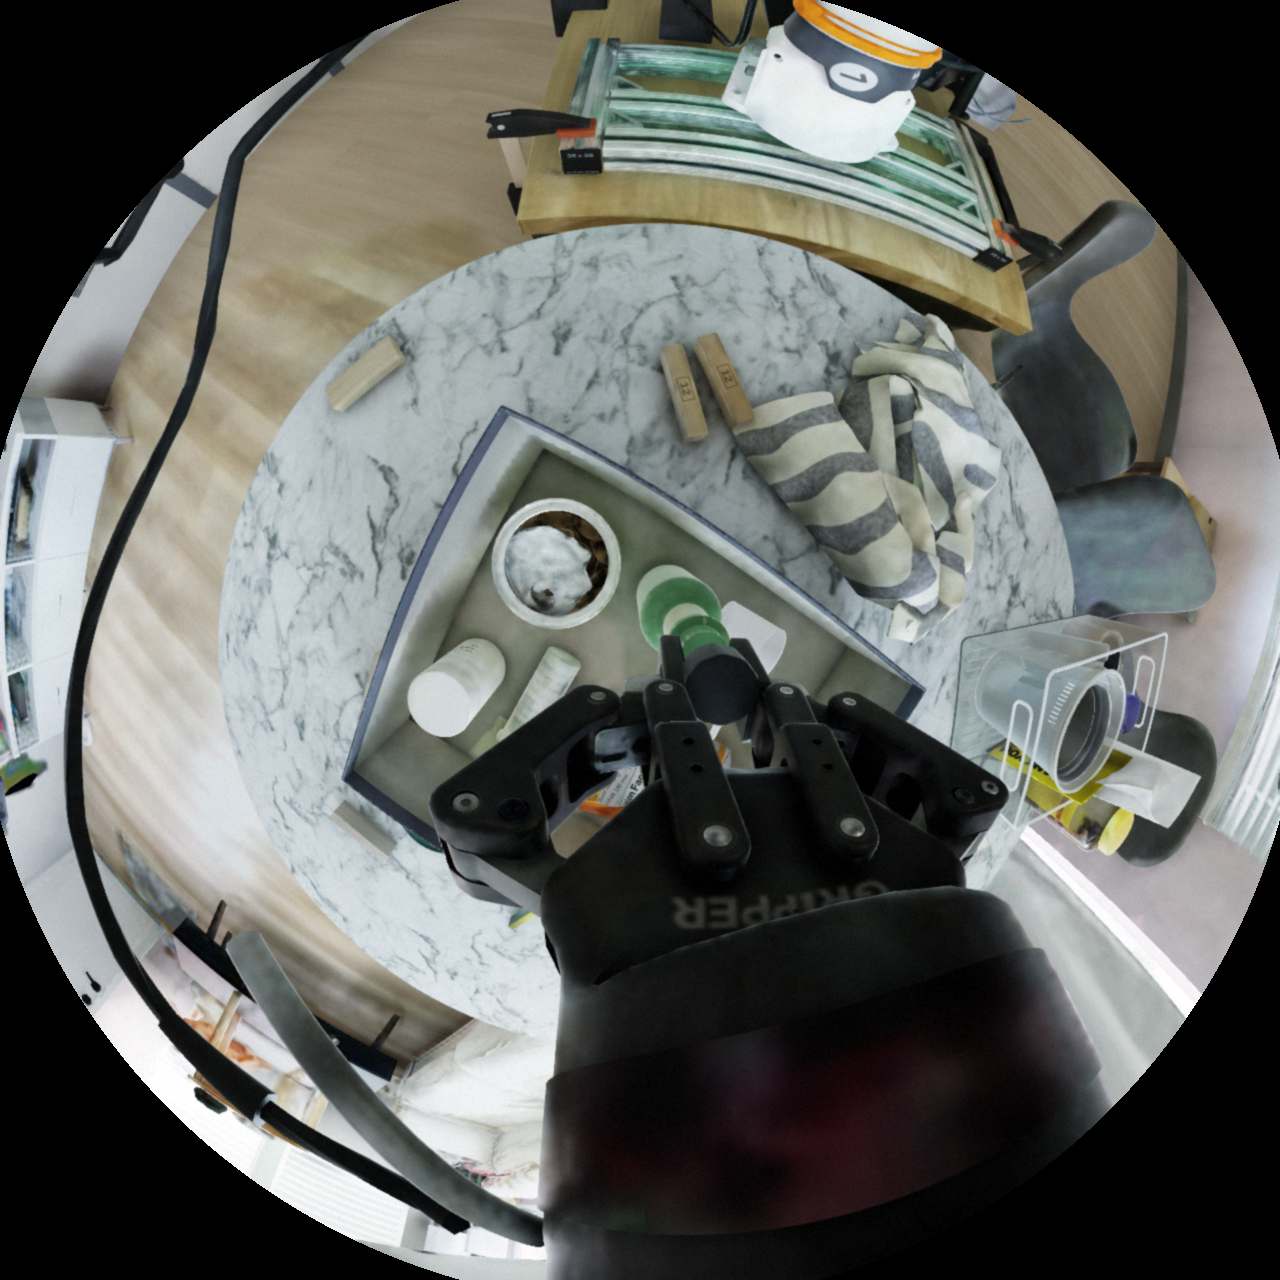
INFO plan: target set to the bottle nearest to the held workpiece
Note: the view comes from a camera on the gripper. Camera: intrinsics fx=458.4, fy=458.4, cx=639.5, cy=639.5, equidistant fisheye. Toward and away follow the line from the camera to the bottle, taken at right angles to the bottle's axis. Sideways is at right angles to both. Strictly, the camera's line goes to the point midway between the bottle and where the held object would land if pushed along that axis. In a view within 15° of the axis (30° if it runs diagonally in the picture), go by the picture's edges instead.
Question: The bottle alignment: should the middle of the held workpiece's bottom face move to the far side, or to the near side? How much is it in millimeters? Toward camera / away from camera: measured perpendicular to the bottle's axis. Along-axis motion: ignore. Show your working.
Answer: Leading end at (713, 676), bottle at (705, 656)
Gap along the axis ≈ 37.2 mm
Pushed straight on, it lands at (696, 647)
Its miss has a component of 12.3 px to the near side
Scale that way ≈ 2.38 px/mm
Offset = 12.3 / 2.38 = 5.2 mm
=> 5.2 mm to the far side
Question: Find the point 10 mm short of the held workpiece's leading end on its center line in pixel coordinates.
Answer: (719, 686)
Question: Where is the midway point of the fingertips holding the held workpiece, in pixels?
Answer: (701, 659)
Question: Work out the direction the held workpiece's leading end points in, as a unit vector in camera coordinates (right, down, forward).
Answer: [-0.01, -0.24, 0.97]
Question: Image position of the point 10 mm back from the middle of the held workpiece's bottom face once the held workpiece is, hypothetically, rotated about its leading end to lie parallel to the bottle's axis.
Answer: (719, 686)
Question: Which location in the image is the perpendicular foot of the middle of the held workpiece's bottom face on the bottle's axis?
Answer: (723, 687)
